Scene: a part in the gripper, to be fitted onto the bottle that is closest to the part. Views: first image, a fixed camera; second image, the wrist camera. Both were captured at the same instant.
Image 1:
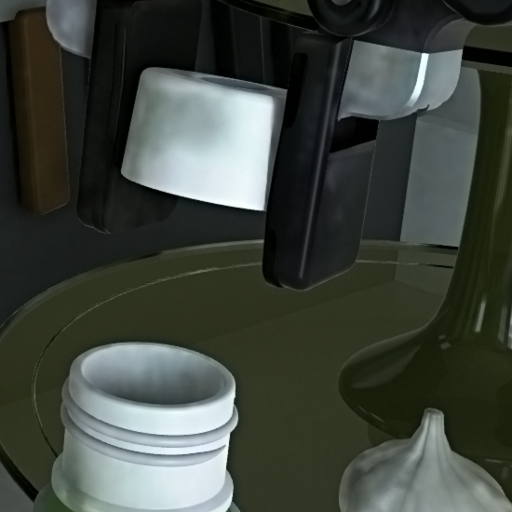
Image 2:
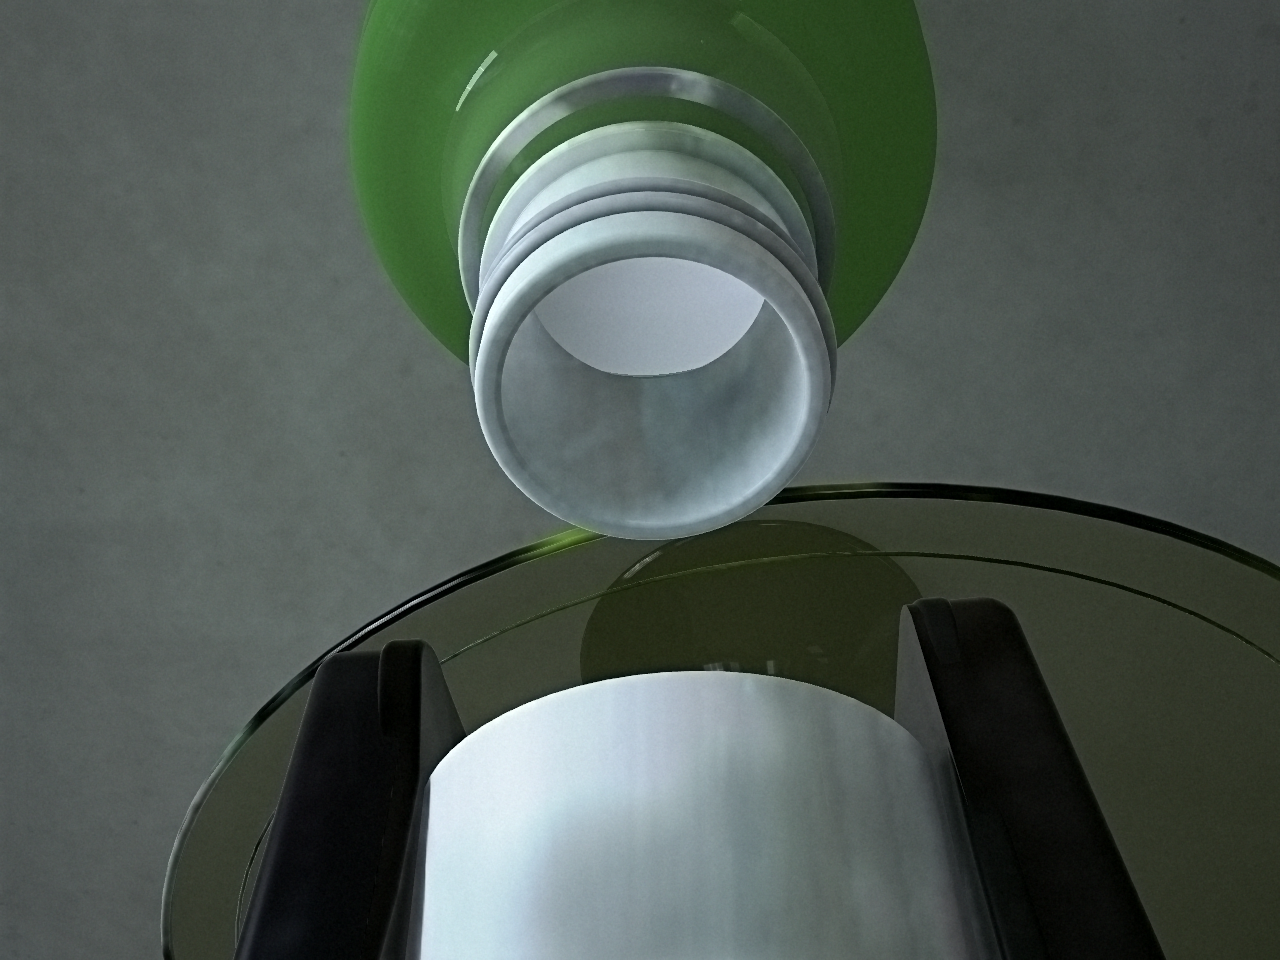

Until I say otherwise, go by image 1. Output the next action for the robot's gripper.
Tilt the part's tail end 5.4° left and 8.6° to the near side, pivoting on its leading end. Shift the part 6.8 mm left and 10.4 mm to the near side. Then slide it straight on.
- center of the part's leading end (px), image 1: (214, 190)
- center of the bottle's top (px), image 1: (153, 372)
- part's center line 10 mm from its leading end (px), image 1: (226, 127)
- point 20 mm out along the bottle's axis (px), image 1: (164, 250)
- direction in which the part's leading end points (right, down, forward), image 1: [-0.18, 0.97, 0.13]
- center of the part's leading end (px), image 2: (679, 822)
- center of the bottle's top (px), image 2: (653, 402)
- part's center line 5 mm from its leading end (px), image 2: (684, 905)
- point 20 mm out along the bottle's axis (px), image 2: (663, 578)
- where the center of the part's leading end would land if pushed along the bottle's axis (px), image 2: (662, 539)
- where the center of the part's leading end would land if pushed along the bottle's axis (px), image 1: (198, 351)
